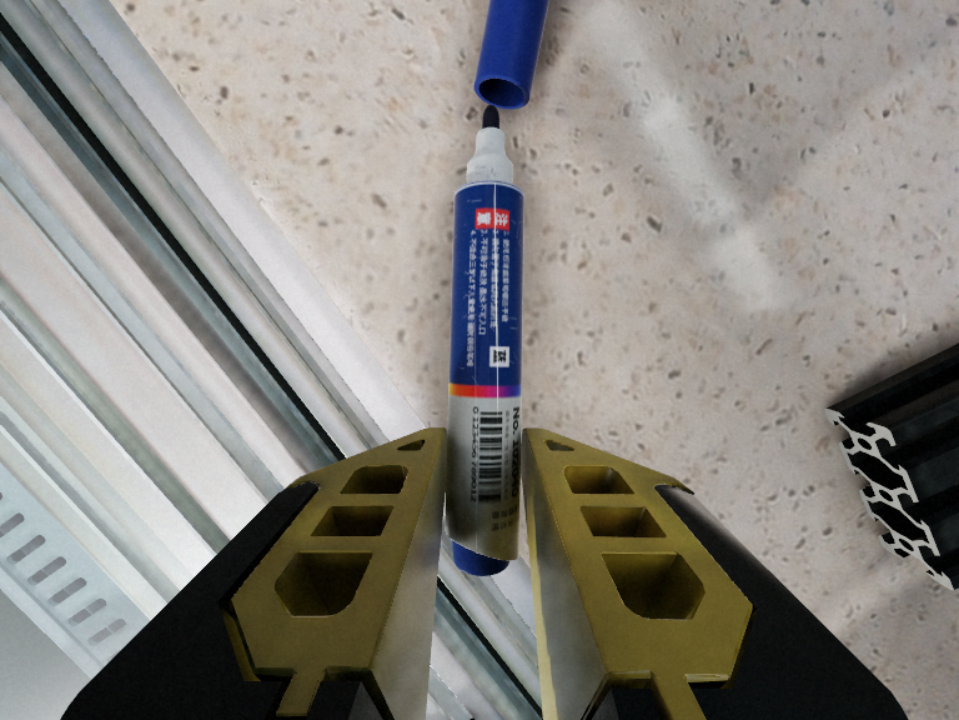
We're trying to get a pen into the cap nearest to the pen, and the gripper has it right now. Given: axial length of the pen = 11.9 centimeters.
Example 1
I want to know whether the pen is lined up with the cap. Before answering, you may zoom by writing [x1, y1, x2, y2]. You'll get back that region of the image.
[370, 0, 630, 260]
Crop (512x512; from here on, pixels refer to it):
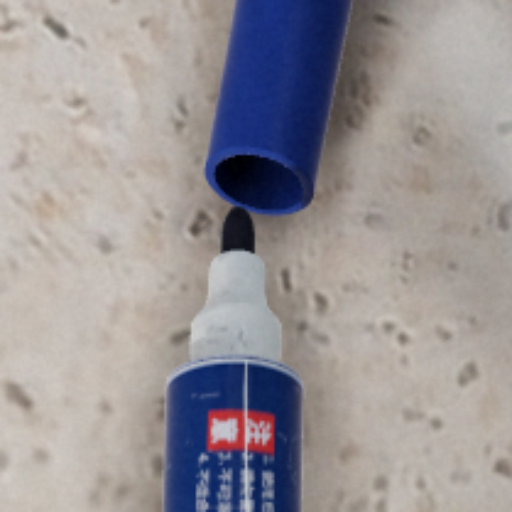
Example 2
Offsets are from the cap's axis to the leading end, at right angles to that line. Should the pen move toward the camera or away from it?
away
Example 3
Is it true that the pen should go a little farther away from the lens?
Yes
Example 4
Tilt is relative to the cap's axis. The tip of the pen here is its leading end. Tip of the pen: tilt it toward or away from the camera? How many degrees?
Toward, 10°
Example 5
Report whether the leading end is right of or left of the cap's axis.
Left
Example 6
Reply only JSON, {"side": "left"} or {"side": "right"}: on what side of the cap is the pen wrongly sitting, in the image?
{"side": "left"}
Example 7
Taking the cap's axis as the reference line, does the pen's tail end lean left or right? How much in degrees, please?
Right, 10°
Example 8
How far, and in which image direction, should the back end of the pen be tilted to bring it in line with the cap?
10° to the left
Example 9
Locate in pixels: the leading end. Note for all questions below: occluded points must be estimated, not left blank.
[238, 208]
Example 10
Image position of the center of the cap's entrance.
[258, 184]
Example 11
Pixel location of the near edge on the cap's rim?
[264, 158]
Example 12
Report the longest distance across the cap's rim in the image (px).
91 px
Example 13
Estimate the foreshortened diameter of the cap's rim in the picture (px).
51 px
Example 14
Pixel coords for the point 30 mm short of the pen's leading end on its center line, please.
[233, 434]
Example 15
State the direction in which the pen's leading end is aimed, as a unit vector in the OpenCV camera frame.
[0.02, -1.00, 0.00]
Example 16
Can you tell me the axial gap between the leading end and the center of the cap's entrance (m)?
0.005 m
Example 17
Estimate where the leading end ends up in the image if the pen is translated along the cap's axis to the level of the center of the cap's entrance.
[246, 165]
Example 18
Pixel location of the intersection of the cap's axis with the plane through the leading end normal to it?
[250, 226]
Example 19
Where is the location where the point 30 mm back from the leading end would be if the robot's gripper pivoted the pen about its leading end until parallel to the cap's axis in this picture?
[194, 440]
